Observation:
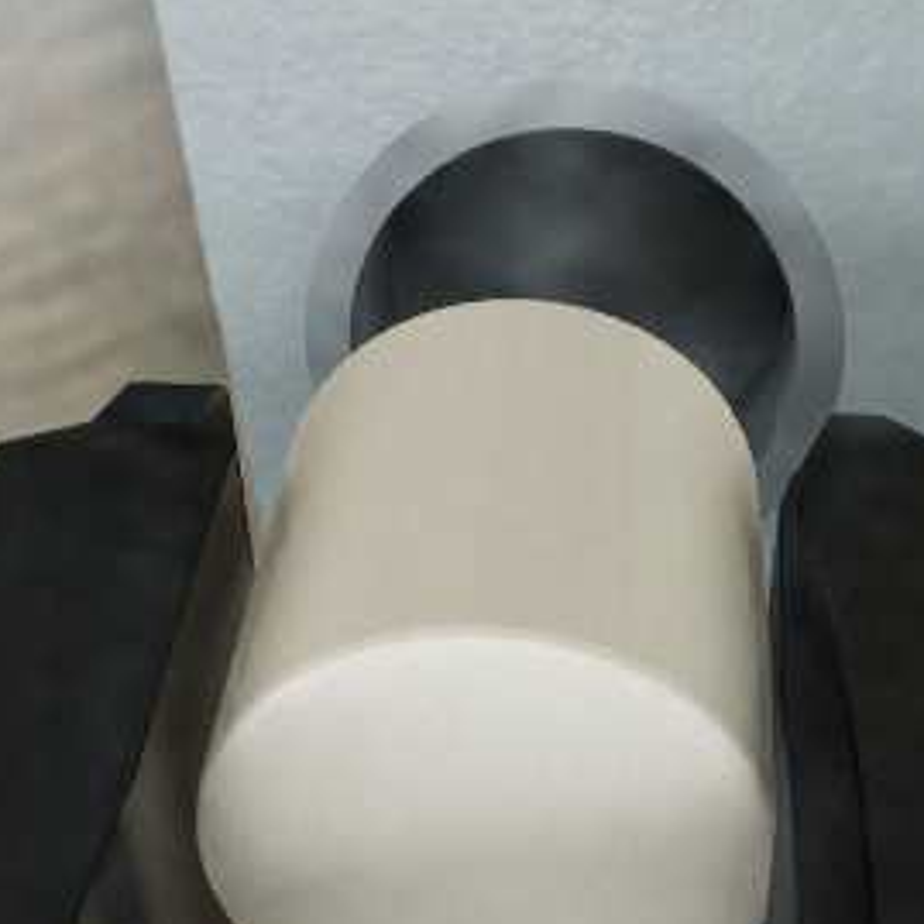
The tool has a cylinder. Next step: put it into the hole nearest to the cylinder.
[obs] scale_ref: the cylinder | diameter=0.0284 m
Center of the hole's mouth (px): (569, 350)
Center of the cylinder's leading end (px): (520, 500)
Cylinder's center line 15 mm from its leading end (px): (505, 661)
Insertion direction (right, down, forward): [0.13, -0.47, 0.87]
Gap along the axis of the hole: 24.7 mm
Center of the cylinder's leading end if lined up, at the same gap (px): (534, 499)
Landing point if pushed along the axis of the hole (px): (558, 352)
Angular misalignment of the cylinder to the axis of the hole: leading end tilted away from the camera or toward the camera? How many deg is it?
9 deg toward
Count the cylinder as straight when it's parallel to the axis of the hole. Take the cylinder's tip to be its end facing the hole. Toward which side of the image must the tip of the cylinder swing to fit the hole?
Right
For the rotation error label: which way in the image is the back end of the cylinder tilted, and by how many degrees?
Right, 5°
